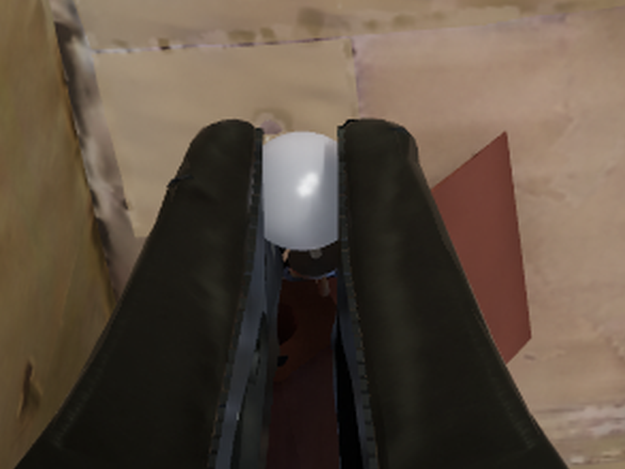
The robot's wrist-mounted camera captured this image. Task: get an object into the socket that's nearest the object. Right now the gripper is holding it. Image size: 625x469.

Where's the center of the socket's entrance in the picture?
(251, 326)
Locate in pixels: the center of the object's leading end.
(324, 294)
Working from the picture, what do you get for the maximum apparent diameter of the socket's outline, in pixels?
95 px
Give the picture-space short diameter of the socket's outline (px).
53 px
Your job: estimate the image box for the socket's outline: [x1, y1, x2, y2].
[205, 299, 298, 355]
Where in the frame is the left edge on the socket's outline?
(204, 335)
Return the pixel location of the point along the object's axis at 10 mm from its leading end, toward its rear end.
(308, 219)
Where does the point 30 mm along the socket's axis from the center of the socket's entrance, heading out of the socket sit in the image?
(183, 23)
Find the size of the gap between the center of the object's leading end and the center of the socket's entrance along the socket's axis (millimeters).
3.5 mm
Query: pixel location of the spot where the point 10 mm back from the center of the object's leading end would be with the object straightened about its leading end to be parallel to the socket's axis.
(305, 197)
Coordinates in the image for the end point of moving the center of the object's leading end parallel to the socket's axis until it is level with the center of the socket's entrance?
(331, 326)
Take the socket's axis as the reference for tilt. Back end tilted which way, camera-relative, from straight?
Toward the camera.
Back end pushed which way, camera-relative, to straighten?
Away from the camera.
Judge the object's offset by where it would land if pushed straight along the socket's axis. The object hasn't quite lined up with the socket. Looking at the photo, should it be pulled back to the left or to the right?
It should be pulled back to the left.
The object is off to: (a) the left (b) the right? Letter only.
b
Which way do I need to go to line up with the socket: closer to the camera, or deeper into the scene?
Deeper into the scene.
